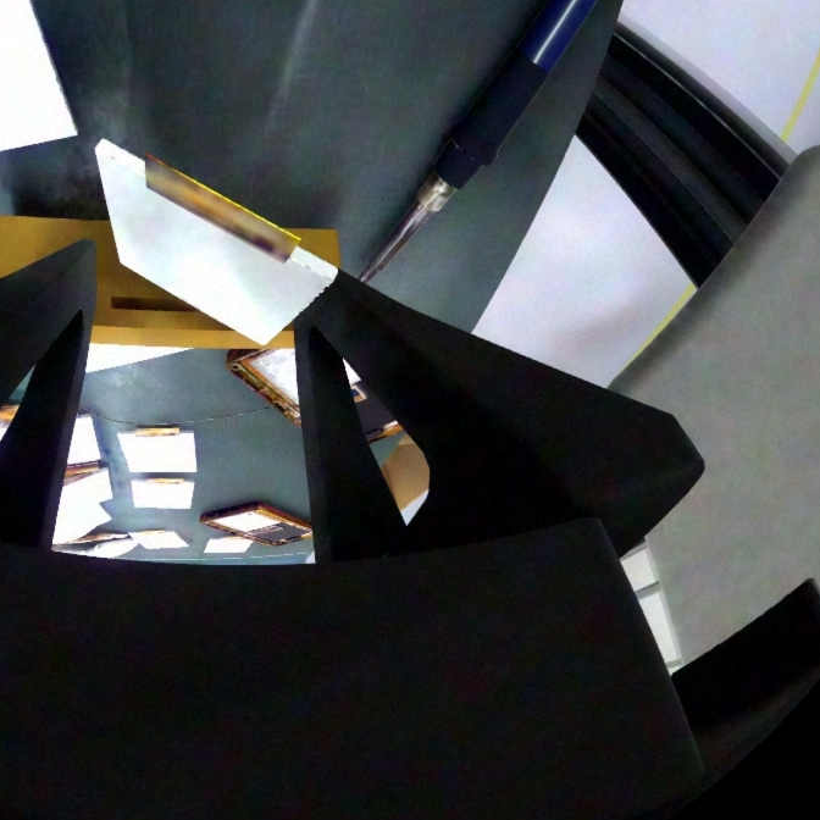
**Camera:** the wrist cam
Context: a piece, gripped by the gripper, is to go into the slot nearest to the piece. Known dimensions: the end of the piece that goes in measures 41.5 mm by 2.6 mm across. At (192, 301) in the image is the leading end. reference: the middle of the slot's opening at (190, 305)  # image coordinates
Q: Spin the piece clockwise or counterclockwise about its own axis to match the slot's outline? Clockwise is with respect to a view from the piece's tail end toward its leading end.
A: counterclockwise

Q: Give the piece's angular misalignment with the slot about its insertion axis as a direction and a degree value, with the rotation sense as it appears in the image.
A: clockwise 30 deg

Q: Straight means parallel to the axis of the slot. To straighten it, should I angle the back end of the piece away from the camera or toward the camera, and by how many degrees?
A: Away from the camera, 6 degrees

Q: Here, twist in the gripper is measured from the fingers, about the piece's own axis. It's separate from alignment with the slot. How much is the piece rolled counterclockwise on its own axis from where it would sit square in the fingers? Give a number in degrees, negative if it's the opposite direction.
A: -27

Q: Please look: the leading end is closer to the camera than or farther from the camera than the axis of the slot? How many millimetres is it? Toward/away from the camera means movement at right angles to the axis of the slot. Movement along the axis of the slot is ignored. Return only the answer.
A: 1.9 mm closer

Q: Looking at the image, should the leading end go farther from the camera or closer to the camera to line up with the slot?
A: farther
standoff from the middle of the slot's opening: 9.6 mm
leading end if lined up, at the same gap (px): (193, 294)
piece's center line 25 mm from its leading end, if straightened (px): (200, 262)
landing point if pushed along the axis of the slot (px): (190, 312)
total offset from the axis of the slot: 1.9 mm
